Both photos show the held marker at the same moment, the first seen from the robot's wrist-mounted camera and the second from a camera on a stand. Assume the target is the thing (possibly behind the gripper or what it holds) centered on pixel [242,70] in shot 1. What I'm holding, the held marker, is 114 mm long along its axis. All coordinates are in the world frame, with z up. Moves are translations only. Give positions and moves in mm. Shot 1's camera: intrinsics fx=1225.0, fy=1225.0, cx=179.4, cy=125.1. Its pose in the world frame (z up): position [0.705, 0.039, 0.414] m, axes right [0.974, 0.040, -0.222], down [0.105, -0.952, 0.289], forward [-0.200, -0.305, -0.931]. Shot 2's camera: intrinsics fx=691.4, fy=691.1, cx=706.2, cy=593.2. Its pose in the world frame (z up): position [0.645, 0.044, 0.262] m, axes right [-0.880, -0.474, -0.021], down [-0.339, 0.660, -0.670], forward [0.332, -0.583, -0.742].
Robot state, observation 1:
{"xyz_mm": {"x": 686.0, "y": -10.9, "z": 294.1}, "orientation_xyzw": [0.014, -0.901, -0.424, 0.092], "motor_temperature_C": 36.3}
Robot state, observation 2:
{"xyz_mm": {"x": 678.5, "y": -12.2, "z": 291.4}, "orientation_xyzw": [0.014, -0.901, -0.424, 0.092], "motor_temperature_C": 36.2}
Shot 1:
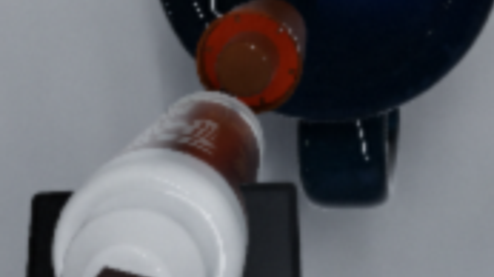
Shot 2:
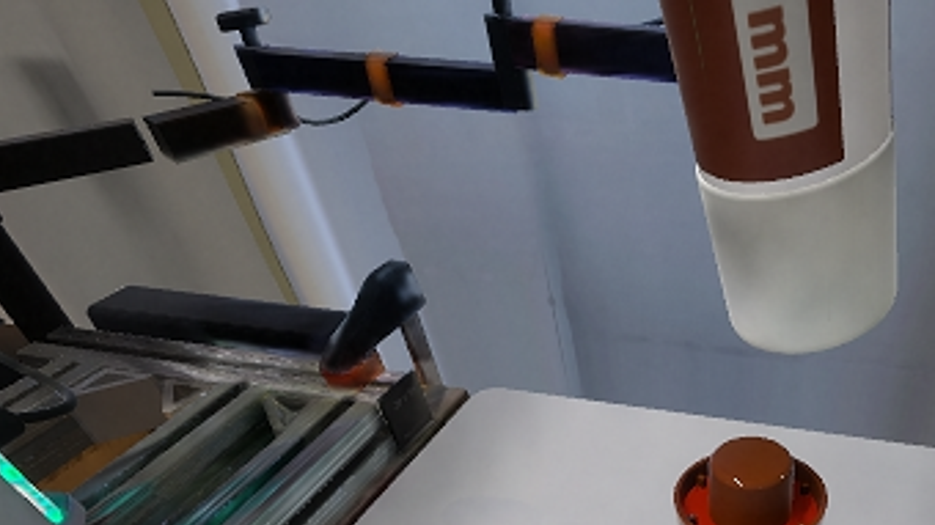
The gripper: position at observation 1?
{"x": 686.0, "y": -10.9, "z": 294.1}
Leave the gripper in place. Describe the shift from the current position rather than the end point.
{"x": 0.0, "y": 0.0, "z": 0.0}
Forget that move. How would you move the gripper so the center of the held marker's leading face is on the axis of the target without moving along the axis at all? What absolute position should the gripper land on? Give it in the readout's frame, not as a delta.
{"x": 680.8, "y": -3.2, "z": 291.4}
